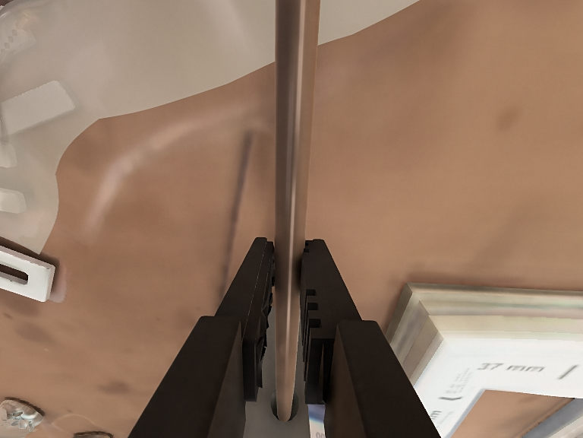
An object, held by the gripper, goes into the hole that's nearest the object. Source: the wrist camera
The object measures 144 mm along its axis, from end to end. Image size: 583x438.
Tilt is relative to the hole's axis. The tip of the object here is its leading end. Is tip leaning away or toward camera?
toward
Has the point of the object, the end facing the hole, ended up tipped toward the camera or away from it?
Toward the camera
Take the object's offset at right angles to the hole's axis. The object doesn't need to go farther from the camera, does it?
Yes, it does.
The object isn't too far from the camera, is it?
No, it isn't.
